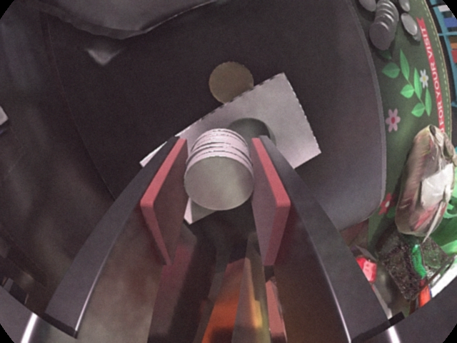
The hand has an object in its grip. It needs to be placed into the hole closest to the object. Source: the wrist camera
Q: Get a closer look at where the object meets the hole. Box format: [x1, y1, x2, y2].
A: [90, 40, 290, 240]
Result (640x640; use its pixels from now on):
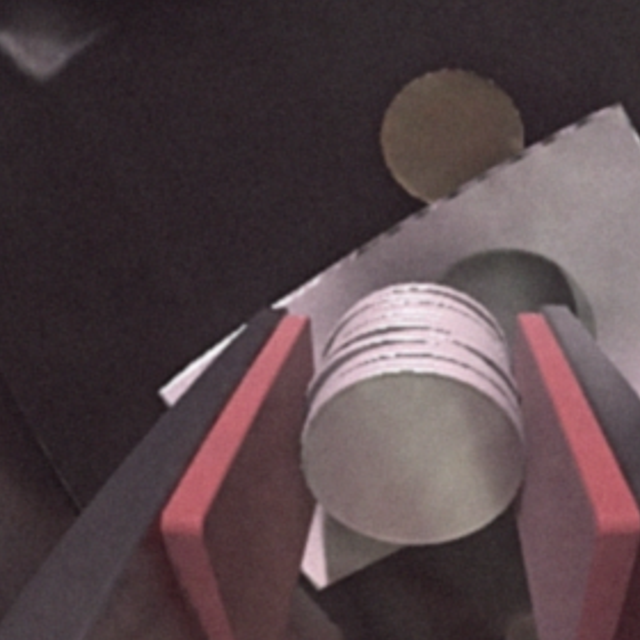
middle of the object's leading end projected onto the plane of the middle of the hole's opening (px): (417, 353)
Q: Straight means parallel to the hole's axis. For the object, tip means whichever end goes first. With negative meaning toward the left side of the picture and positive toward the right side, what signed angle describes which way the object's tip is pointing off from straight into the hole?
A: +3°
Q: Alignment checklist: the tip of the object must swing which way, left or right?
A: left
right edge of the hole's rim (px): (596, 324)
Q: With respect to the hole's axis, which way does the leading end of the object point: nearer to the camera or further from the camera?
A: nearer
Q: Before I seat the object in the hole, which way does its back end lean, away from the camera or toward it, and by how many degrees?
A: Away from the camera, by 12 degrees.
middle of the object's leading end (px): (416, 367)
